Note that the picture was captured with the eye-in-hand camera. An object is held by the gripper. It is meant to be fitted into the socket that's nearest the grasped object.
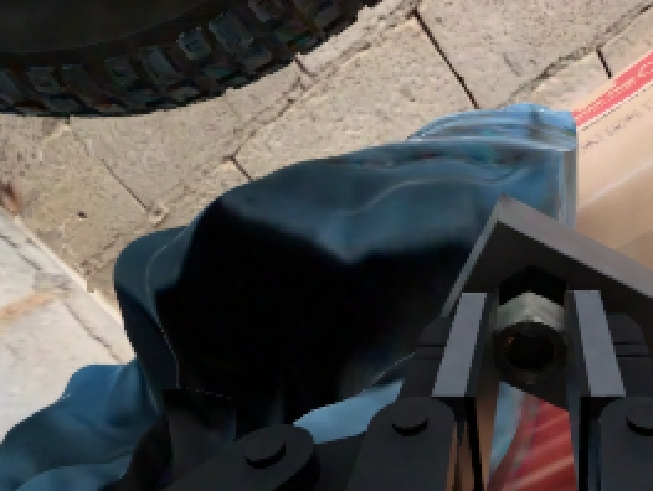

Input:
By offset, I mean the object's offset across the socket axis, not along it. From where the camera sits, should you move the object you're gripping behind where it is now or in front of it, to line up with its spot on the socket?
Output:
Behind
